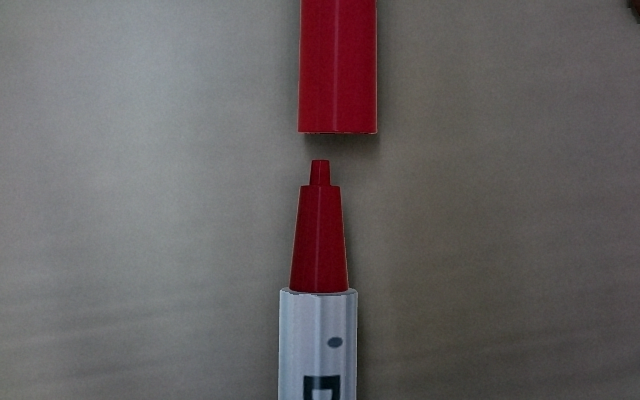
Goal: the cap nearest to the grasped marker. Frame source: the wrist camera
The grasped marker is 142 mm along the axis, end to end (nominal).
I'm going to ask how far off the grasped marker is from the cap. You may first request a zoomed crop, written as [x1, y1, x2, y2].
[220, 90, 450, 320]
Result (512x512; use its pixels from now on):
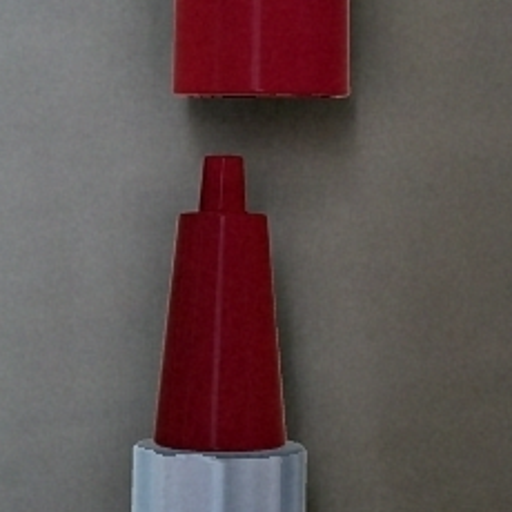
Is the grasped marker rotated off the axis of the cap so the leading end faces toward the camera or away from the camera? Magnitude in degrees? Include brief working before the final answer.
If it were straight, the grasped marker would be seen about 91° from end-on
It's seen about 86° from end-on
Its tail end leans 91 - 86 = 5° toward the camera, so its leading end points away from the camera
Answer: away, 5°
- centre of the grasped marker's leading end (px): (223, 156)
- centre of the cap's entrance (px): (260, 96)
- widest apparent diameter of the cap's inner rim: 152 px
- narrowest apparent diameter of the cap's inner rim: 3 px
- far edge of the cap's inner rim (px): (259, 97)
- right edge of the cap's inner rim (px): (336, 96)
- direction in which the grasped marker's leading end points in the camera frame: [0.01, -1.00, 0.02]
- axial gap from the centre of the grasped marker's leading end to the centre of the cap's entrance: 5.5 mm
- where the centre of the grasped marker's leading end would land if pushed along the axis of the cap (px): (223, 94)
